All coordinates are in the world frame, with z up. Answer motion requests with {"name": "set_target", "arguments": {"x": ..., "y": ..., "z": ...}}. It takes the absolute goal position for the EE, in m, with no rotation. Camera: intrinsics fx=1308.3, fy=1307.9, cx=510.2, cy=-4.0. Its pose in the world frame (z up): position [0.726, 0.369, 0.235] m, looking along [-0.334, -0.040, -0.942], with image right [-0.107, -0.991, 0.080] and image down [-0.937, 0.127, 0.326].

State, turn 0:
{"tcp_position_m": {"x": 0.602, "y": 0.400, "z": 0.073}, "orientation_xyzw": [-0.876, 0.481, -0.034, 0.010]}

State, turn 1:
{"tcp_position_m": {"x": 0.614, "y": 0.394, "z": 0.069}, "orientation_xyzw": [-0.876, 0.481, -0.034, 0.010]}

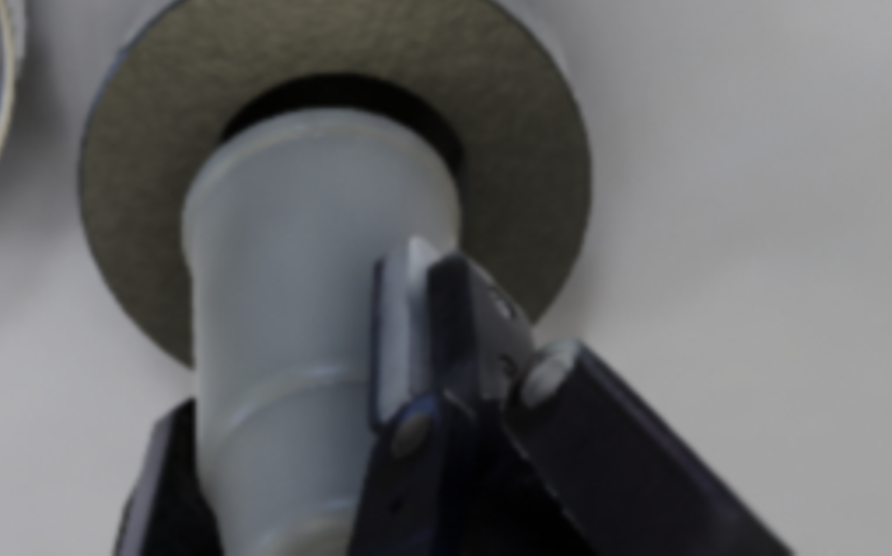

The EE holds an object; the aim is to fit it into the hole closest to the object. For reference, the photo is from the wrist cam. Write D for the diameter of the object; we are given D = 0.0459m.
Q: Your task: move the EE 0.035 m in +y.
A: {"name": "set_target", "arguments": {"x": 0.614, "y": 0.429, "z": 0.069}}

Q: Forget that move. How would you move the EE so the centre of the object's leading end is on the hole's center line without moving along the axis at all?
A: {"name": "set_target", "arguments": {"x": 0.614, "y": 0.391, "z": 0.069}}
